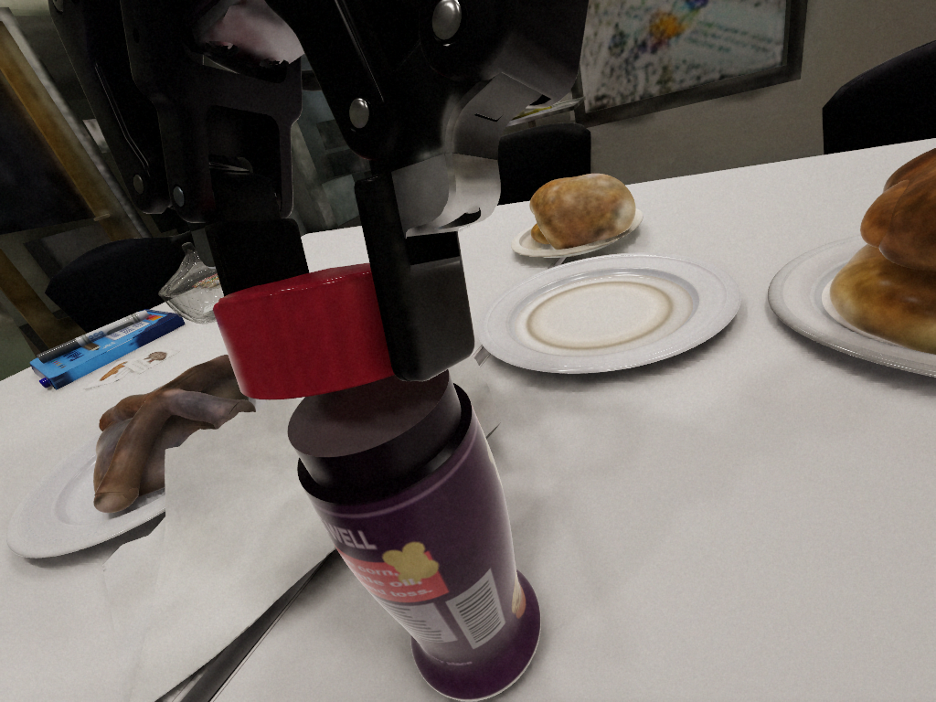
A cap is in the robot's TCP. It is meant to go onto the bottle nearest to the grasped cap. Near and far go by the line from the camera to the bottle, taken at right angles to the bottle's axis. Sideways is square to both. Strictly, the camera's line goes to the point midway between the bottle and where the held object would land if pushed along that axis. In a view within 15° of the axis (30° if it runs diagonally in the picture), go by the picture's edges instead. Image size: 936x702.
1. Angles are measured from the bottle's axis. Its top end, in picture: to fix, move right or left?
left
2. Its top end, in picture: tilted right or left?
right
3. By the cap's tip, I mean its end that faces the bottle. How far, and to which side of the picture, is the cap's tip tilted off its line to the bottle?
10° to the left
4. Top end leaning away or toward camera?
away
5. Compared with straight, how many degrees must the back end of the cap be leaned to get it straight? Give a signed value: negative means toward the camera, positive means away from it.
-12°
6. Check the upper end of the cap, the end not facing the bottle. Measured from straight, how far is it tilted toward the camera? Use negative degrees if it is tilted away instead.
-12°
